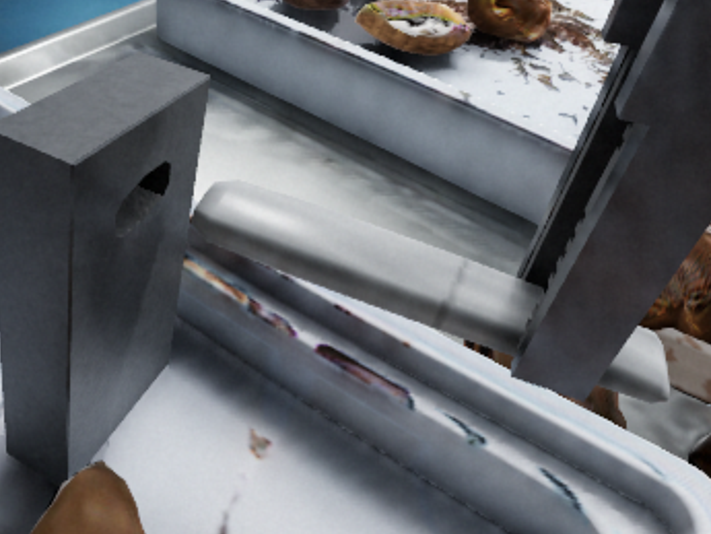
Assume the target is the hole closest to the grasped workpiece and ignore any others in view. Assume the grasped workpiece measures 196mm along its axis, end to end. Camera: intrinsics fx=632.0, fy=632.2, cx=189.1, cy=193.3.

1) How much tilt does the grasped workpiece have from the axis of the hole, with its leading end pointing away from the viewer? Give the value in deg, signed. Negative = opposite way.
-3
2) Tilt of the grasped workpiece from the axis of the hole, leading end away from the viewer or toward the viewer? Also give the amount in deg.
toward, 3°
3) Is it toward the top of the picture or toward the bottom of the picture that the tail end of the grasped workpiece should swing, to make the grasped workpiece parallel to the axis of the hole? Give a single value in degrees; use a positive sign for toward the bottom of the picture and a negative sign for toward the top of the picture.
2
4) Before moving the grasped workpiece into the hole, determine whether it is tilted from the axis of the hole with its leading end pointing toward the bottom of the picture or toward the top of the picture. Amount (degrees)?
down, 2°
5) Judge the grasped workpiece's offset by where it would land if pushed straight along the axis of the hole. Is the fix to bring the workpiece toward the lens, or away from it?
Toward the lens, 6.4 mm.
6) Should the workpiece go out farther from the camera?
No
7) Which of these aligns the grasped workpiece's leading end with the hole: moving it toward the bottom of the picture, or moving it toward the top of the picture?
down
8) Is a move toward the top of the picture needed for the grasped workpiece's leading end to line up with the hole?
no
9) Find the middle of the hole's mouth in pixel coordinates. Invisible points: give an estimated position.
x=144, y=198
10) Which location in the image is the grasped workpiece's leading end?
x=200, y=200
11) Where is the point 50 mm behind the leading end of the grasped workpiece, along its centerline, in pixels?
x=414, y=280
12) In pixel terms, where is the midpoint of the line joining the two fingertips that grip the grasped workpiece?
x=548, y=329
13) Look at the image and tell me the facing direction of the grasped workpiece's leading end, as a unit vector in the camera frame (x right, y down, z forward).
[-0.90, -0.33, 0.29]
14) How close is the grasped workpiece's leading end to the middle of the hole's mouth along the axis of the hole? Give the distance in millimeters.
10.6 mm
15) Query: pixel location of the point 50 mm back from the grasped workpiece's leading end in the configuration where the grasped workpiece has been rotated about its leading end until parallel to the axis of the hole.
x=411, y=288
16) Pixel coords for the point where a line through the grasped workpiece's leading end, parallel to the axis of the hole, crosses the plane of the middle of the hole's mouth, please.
x=161, y=184
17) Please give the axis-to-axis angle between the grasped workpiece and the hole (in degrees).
4°
